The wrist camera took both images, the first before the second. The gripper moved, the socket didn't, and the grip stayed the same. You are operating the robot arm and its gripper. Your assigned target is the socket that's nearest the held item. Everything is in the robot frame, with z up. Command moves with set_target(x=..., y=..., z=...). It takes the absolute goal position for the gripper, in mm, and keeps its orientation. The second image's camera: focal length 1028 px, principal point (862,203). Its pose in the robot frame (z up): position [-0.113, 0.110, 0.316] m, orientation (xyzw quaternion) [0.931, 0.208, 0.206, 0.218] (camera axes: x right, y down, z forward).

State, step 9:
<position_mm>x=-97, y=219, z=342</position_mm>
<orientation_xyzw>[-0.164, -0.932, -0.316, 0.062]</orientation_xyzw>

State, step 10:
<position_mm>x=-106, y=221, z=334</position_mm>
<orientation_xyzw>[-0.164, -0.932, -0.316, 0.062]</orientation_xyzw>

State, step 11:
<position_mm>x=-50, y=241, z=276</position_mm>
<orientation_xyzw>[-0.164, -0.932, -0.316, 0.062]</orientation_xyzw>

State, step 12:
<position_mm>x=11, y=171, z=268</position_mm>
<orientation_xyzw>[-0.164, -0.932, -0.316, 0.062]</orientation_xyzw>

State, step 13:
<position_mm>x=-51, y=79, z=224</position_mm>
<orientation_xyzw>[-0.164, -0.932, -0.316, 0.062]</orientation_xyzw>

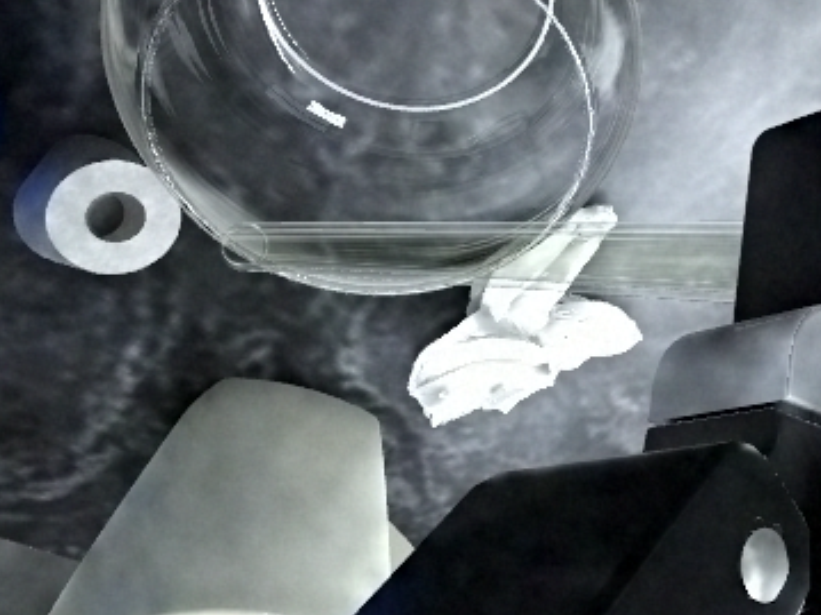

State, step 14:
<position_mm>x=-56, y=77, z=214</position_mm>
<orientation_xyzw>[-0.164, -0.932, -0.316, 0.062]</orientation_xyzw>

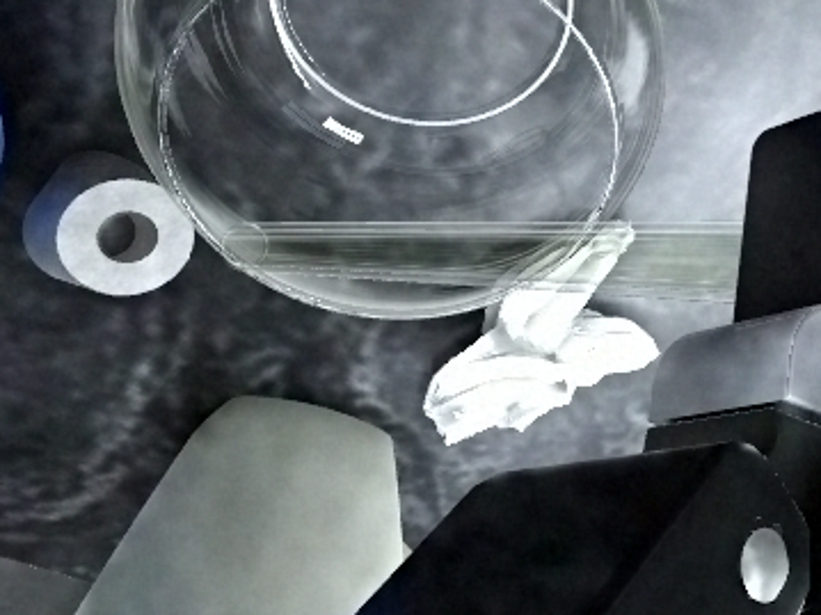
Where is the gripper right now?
x=-56, y=77, z=214
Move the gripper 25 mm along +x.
set_target(x=-31, y=77, z=214)
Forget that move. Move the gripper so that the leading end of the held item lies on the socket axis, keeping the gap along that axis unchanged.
set_target(x=-55, y=74, z=216)
